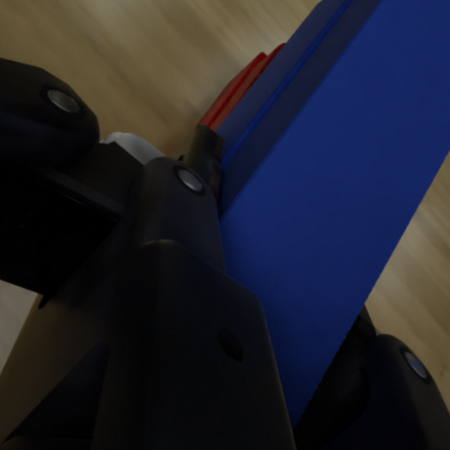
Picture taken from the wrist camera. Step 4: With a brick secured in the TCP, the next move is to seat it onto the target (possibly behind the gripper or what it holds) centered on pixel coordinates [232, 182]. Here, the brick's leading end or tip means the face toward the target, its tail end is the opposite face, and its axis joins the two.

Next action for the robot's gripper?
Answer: Tilt the brick's tail end 5.3° up in the image and 7.2° away from the camera, pivoting on its leading end. Move the brick 0.5 mm down in the image. Then slide it straight on.
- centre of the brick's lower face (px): (245, 175)
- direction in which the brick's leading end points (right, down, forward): [-0.31, 0.15, 0.94]
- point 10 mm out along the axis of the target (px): (244, 177)
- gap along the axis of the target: 10.9 mm
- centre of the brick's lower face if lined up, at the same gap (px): (245, 176)
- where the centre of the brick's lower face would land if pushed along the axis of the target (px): (231, 180)
